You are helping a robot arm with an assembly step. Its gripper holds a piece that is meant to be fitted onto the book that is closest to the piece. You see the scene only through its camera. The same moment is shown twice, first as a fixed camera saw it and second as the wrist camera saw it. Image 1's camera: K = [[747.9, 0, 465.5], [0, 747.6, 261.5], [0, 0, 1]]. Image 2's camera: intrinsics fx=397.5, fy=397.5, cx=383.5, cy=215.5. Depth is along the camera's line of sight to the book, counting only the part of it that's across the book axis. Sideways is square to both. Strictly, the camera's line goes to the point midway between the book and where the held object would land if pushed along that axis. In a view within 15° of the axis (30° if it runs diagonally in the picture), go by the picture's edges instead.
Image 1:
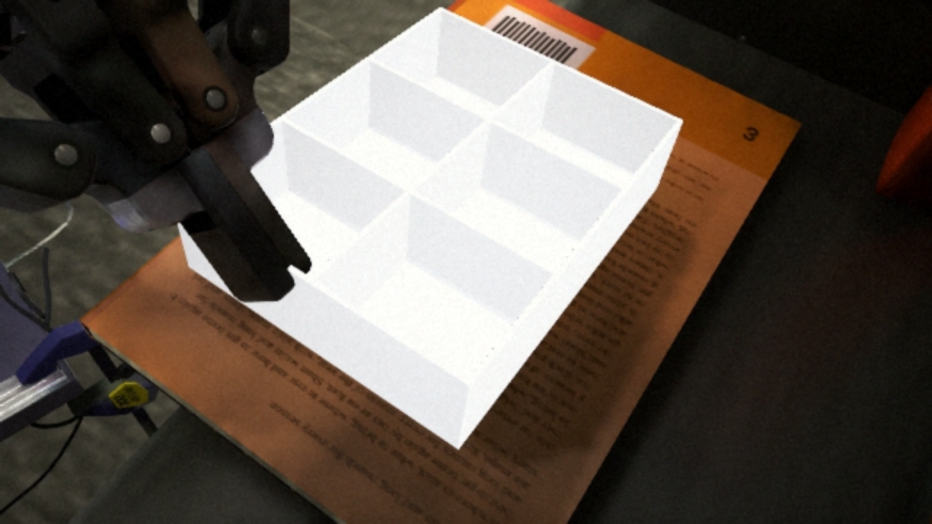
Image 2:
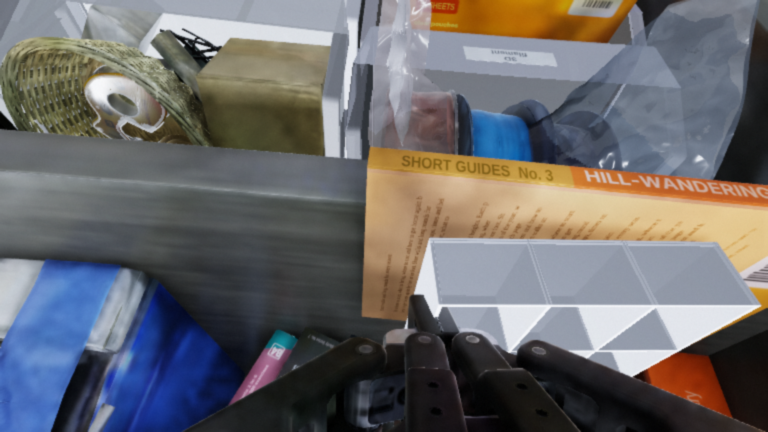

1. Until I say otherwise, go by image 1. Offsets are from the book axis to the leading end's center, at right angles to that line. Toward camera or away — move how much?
17.9 mm away from the camera.
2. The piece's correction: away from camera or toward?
Away from the camera.
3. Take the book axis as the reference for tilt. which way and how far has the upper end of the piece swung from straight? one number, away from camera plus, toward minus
+6°
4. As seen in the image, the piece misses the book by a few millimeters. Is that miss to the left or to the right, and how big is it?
To the left, 14.3 mm
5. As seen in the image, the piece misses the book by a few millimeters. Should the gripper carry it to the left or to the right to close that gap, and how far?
To the right, 14.3 mm
